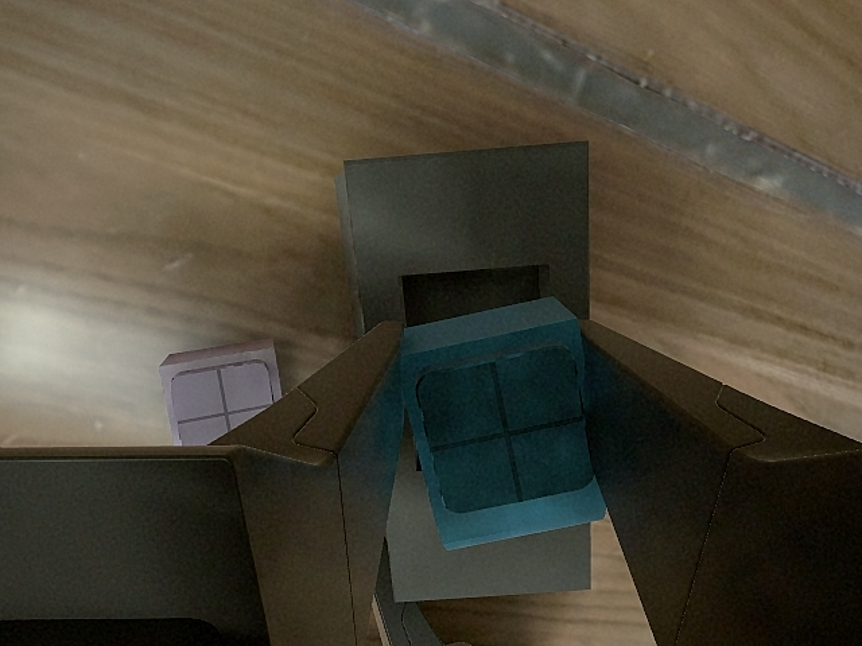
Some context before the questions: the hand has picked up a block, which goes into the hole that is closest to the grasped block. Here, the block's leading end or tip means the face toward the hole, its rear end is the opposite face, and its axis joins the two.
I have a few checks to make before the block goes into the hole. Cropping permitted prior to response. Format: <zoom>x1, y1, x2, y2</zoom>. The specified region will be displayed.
<zoom>260, 130, 760, 630</zoom>
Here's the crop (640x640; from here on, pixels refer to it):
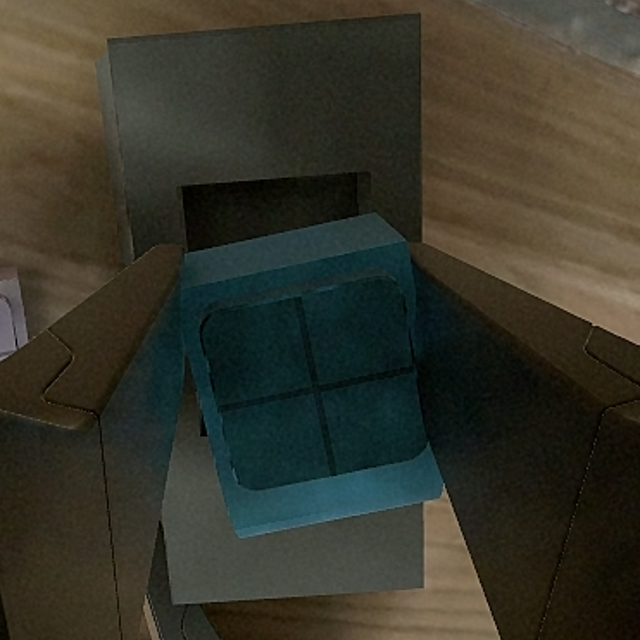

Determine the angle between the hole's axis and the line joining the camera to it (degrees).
21°

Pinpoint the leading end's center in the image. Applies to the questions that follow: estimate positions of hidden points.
(305, 371)

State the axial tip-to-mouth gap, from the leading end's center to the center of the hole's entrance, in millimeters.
21 mm

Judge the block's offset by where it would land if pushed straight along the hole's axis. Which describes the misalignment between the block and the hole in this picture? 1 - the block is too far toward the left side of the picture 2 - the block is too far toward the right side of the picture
2

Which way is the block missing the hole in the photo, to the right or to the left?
It's missing it to the right.

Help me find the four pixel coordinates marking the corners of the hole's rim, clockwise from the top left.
(176, 186), (370, 171), (376, 424), (200, 437)

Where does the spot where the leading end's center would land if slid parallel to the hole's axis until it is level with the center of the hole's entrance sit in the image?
(293, 323)

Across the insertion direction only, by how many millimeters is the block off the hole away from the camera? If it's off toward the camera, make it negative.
+3 mm

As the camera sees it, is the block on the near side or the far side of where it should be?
the far side

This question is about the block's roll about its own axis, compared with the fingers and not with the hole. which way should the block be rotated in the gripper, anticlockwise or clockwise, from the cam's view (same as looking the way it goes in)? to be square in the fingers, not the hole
clockwise

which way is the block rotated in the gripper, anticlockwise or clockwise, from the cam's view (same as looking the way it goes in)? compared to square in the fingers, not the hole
anticlockwise

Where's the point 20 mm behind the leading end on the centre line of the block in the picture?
(323, 429)

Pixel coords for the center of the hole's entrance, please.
(281, 311)

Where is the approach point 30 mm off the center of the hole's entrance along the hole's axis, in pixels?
(296, 380)

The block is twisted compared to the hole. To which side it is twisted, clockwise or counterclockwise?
Counterclockwise

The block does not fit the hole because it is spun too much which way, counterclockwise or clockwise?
counterclockwise

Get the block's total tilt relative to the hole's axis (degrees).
2°
